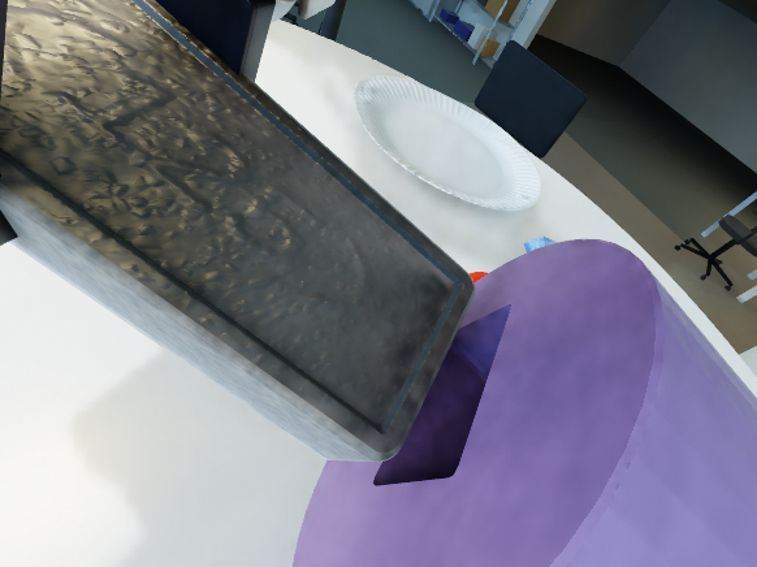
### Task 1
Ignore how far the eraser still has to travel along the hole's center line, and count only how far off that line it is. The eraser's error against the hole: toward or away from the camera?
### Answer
Toward
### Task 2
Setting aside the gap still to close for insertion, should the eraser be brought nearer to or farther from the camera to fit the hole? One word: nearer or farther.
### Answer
farther
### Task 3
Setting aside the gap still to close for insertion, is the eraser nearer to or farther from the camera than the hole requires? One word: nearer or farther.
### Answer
nearer
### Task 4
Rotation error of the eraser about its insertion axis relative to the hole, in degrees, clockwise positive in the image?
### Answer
+8
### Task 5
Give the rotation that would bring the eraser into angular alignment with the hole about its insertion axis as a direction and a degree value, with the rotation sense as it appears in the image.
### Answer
anticlockwise 8 deg
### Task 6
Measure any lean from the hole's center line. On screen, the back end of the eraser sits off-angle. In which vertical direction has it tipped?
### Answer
Down
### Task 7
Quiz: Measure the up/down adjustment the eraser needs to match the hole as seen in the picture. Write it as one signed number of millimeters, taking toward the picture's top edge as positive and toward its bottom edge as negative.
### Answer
+3.1 mm
